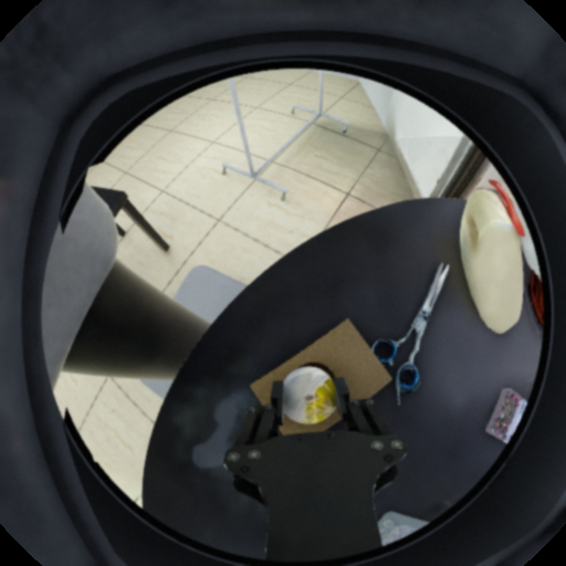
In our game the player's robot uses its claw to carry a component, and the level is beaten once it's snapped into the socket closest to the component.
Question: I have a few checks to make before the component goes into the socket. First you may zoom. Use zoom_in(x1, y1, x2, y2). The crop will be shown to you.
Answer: zoom_in(260, 330, 380, 450)
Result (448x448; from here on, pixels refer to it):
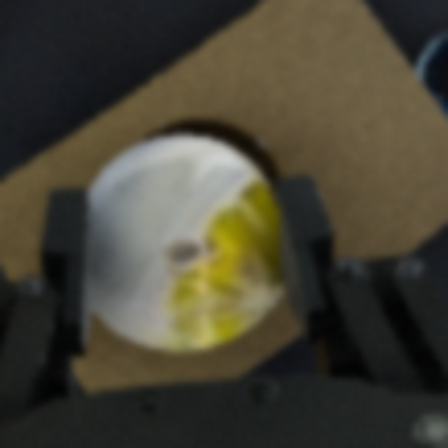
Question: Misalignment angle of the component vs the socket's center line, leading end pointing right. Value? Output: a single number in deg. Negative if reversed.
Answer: -2
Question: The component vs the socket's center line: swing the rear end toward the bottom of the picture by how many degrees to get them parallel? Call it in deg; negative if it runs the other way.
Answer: -15
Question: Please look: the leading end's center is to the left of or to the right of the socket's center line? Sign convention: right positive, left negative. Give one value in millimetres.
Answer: -5
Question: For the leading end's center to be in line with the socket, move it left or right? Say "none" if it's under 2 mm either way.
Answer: Right
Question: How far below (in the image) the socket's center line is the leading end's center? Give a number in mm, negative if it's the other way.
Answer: +4
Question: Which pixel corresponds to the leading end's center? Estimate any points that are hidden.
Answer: (179, 228)
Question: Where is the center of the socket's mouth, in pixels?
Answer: (200, 207)
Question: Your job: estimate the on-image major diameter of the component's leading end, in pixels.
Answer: 197
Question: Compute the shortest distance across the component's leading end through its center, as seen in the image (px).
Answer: 180
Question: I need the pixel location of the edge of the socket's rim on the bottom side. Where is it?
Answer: (201, 297)
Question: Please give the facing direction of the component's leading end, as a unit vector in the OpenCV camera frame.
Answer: [0.04, 0.10, 0.99]
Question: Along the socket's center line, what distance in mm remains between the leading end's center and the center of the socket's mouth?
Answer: Unclear when looking along the axis: roughly 9 to 32 mm. A look from the side would help.
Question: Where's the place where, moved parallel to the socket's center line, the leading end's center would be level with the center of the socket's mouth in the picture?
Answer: (177, 223)
